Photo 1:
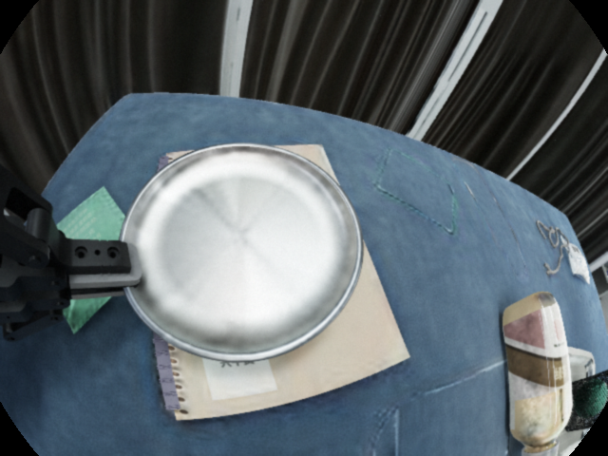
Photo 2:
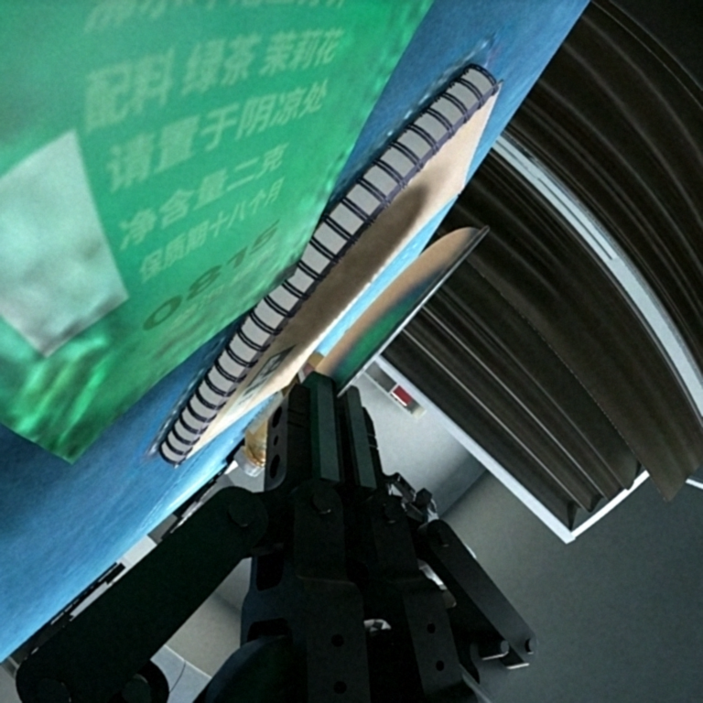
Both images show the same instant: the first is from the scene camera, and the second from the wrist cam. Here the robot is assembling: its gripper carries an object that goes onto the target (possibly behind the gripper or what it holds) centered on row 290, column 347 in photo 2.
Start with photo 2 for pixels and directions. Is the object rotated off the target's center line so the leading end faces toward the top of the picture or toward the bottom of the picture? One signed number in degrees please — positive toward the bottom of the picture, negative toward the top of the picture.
0.7

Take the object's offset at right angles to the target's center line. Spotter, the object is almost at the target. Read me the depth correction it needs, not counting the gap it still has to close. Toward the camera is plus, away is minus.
-12.9 mm

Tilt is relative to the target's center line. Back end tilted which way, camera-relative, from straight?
Toward the camera.

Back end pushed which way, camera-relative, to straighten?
Away from the camera.

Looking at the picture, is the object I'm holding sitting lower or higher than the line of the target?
lower

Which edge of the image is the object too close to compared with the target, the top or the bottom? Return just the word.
bottom

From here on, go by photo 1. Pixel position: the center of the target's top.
(260, 243)

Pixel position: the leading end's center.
(240, 236)

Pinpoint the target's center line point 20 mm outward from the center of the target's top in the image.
(263, 226)

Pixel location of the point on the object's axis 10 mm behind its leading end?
(239, 226)

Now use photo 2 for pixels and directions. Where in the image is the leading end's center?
(366, 324)

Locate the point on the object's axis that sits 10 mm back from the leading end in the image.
(382, 339)

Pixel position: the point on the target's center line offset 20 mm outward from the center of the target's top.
(376, 316)

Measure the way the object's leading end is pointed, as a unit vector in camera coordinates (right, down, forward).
[-0.74, -0.67, 0.06]

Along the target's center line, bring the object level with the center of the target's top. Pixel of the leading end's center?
(336, 297)

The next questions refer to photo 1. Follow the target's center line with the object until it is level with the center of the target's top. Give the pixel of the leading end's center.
(240, 251)

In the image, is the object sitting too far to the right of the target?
No
